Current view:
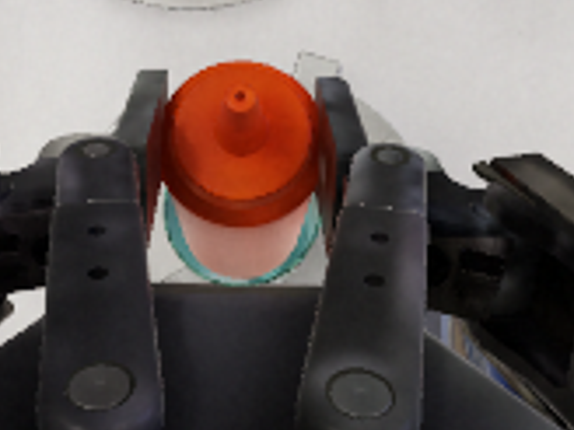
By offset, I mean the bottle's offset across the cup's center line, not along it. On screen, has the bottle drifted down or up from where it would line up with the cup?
Down

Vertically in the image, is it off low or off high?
Low

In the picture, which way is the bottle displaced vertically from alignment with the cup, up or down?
Down

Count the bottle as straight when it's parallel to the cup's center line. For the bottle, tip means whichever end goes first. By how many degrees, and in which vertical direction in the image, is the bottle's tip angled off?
2° down

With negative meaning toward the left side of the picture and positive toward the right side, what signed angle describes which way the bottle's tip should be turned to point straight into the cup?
+6°

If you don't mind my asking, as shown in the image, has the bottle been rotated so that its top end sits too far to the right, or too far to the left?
Its top end sits 6° too far to the right.

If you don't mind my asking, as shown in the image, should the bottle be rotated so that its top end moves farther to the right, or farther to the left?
Its top end should move 6° farther to the left.
